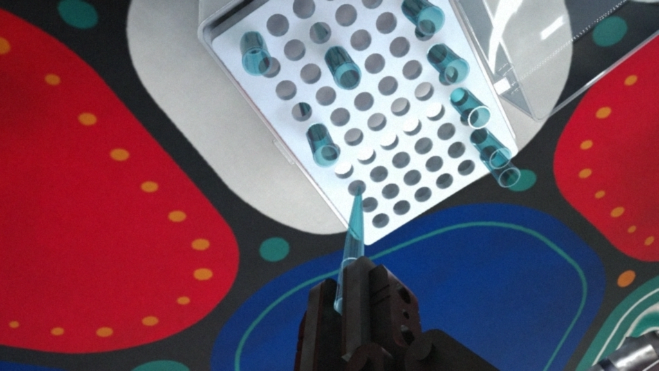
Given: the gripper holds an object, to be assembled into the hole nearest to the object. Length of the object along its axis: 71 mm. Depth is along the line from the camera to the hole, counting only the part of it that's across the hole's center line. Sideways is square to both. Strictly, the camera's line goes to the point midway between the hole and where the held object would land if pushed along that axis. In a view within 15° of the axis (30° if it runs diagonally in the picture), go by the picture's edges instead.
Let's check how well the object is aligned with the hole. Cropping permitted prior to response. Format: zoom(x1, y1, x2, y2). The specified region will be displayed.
zoom(320, 130, 420, 230)
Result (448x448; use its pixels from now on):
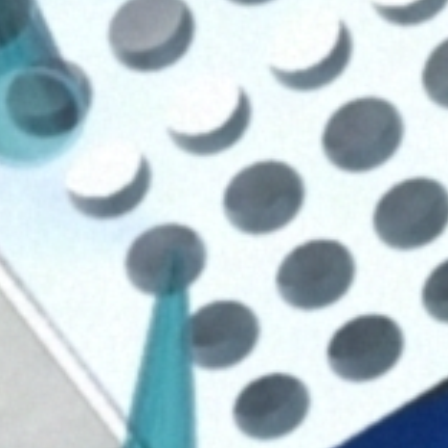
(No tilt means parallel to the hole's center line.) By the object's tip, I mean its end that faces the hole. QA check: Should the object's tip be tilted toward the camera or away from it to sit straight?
The tip should be tilted 8° toward the camera.
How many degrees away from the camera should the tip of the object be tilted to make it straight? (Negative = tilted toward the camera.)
-8°
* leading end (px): x=176, y=252
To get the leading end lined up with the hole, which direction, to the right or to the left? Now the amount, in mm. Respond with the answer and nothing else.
left, 1.2 mm
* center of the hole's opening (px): x=165, y=260
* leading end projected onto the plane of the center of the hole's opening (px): x=172, y=245
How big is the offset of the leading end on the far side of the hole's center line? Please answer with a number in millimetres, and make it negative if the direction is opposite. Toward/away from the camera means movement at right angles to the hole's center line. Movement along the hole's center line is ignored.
-1.1
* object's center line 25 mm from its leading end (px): x=163, y=408
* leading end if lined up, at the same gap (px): x=169, y=267
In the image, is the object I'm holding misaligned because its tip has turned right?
Yes
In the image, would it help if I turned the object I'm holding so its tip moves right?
No
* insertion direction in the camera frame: [-0.20, -0.52, 0.83]
